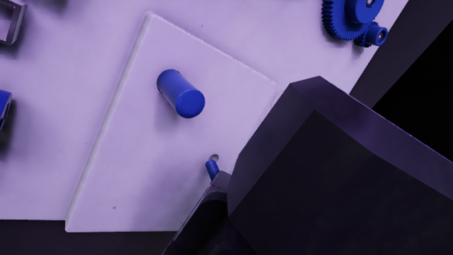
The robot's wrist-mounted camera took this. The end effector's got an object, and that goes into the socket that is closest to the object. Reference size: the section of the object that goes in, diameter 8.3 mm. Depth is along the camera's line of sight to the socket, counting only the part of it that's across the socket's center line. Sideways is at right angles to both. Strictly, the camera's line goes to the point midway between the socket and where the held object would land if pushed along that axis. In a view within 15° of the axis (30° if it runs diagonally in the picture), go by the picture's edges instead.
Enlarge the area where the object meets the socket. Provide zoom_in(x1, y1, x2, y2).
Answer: zoom_in(150, 120, 250, 220)
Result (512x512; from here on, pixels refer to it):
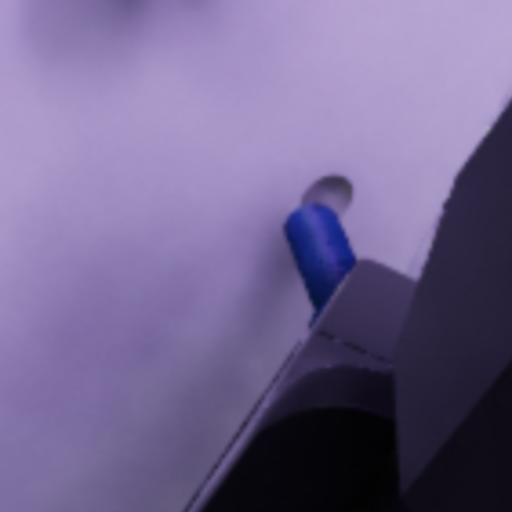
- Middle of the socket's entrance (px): (327, 200)
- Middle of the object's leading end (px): (310, 223)
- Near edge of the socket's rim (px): (314, 183)
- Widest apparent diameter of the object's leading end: 56 px
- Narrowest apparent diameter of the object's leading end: 39 px
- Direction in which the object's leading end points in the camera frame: [-0.34, -0.54, 0.77]
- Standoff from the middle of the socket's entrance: 7.0 mm
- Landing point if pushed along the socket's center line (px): (291, 197)
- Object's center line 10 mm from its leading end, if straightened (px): (340, 262)

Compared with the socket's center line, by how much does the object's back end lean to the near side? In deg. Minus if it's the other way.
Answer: -1

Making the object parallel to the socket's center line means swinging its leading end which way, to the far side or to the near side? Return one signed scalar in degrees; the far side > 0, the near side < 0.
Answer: 1

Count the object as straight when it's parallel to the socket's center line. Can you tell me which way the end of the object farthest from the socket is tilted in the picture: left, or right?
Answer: Left

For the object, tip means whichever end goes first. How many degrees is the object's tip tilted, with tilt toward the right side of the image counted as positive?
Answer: 9°

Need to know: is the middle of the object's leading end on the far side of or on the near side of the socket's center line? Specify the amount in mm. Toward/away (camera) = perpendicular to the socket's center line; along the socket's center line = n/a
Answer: 5.2 mm to the near side
